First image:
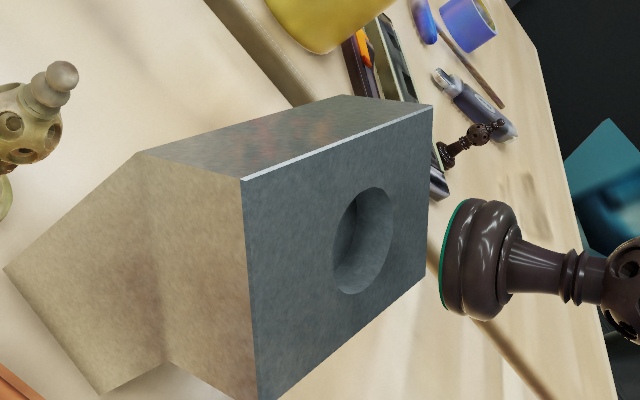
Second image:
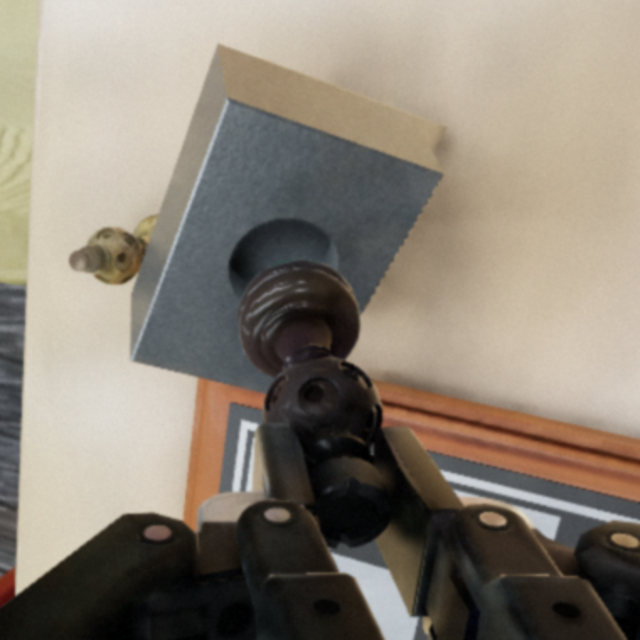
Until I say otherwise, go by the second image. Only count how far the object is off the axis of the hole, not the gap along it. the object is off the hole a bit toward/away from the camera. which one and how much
toward, 4 mm
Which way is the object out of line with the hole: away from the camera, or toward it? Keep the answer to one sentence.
It is out of line toward the camera.
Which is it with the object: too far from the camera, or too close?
Too close to the camera, 4 mm.
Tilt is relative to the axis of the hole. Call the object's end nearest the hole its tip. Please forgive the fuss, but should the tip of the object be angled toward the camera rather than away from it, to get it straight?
Yes
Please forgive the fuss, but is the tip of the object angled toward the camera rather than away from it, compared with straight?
No
